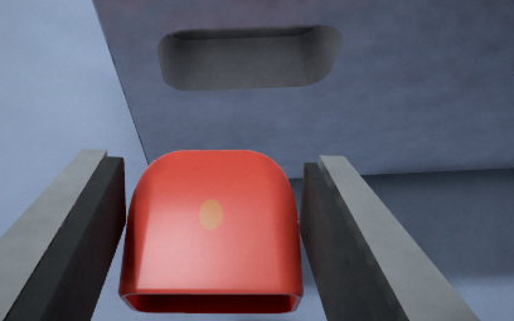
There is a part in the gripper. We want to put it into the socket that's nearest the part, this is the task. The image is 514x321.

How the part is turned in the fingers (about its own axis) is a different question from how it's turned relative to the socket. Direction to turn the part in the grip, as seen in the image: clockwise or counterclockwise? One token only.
clockwise

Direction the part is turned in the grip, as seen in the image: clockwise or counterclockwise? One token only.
counterclockwise

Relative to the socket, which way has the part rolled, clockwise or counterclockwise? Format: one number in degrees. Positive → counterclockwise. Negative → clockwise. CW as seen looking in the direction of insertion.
3

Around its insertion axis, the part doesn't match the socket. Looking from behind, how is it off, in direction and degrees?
Counter-clockwise by 3°

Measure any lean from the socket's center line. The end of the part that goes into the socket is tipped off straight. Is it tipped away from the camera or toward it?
away

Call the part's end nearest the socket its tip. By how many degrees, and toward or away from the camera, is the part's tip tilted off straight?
7 degrees, away from the camera.

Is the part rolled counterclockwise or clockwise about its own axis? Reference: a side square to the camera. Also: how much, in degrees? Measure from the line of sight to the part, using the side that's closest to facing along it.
3° counterclockwise

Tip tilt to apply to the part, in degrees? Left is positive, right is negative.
+3°

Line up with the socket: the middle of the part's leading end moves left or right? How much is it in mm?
7.5 mm right

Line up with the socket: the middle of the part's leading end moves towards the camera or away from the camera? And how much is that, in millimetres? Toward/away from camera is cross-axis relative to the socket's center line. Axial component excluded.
4.6 mm towards

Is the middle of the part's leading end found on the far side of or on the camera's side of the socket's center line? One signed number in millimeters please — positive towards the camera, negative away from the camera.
-4.6

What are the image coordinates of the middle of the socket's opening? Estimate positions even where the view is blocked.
(248, 61)

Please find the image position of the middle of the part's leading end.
(214, 160)

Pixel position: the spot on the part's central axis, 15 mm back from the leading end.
(213, 239)

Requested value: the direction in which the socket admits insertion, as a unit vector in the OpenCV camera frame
[-0.05, -0.92, 0.40]

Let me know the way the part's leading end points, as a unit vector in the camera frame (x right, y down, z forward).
[0.01, -0.87, 0.50]

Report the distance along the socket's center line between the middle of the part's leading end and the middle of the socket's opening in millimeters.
17.7 mm

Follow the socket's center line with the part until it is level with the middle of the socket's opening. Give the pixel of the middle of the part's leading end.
(210, 76)

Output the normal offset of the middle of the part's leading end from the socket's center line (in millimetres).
8.8
